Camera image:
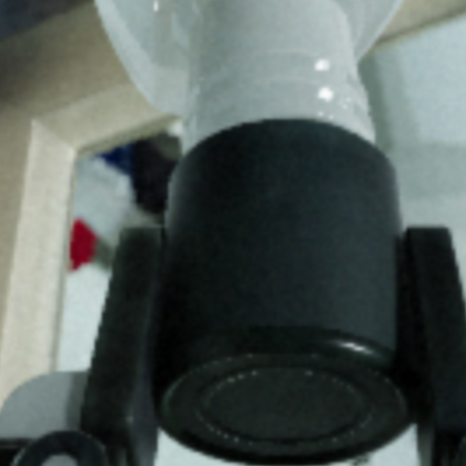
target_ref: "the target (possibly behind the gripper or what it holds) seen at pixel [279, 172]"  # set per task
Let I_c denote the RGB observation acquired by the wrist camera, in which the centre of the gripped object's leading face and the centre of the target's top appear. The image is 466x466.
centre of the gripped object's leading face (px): (284, 193)
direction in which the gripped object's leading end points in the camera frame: [0.02, -0.67, 0.74]
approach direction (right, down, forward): [-0.07, -0.71, 0.70]
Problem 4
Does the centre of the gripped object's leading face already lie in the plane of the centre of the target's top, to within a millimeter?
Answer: no
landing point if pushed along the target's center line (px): (281, 169)
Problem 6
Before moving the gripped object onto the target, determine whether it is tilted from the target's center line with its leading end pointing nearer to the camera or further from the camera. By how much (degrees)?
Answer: 3° further
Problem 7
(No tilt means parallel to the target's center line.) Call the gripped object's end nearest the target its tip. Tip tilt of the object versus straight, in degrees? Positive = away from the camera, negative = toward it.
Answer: +3°
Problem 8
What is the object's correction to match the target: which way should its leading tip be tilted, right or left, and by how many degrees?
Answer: Left, 5 degrees
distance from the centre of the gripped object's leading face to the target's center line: 0.9 mm
